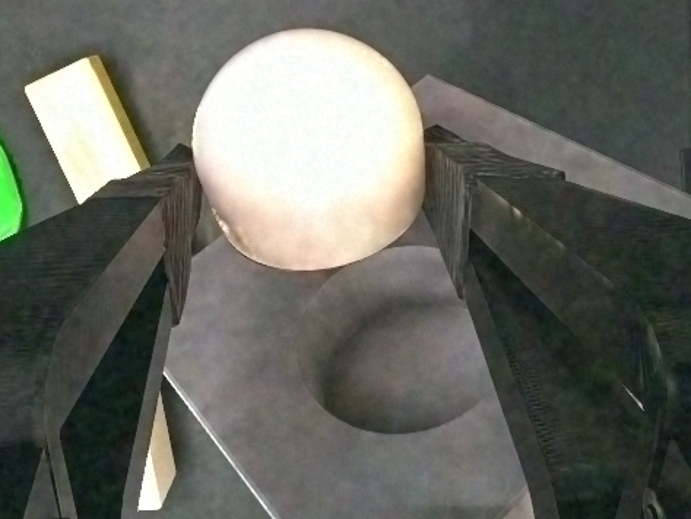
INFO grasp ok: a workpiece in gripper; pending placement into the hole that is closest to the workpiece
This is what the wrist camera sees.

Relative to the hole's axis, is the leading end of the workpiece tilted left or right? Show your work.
Leading end at (320, 198)
30 mm back along its center line: (287, 56)
If it were straight, that would be at (266, 68)
The difference has a component of 24.2 px right
At about 6.38 px/mm, that's 24.2 / 6.38 = 3.8 mm
Its tail end leans asin(3.8 / 30) = 7° that way, so its leading end points left
Answer: left

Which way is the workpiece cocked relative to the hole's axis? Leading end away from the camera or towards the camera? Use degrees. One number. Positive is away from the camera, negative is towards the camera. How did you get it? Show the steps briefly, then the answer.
If it were straight, the workpiece would be seen about 47° from end-on
It's seen about 49° from end-on
Its tail end leans 49 - 47 = 2° away from the camera, so its leading end points towards the camera
Answer: -2

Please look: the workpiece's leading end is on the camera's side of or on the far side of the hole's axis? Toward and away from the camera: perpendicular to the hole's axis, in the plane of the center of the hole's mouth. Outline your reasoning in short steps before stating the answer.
Leading end at (320, 198), hole at (400, 330)
Gap along the axis ≈ 29.4 mm
Pushed straight in, it lands at (363, 299)
Its miss has a component of 43.0 px away from the camera
Scale that way ≈ 4.25 px/mm
Offset = 43.0 / 4.25 = 10.1 mm
Answer: far side

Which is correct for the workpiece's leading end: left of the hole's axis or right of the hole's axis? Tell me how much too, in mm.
left, 4.4 mm

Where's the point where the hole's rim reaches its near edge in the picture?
(440, 426)

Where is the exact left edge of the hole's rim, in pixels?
(299, 370)

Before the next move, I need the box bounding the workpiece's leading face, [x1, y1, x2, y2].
[221, 134, 425, 275]

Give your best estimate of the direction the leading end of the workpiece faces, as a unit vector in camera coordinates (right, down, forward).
[0.22, 0.81, 0.54]

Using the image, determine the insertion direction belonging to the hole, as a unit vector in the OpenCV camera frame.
[0.33, 0.75, 0.58]

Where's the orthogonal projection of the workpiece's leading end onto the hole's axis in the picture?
(360, 228)
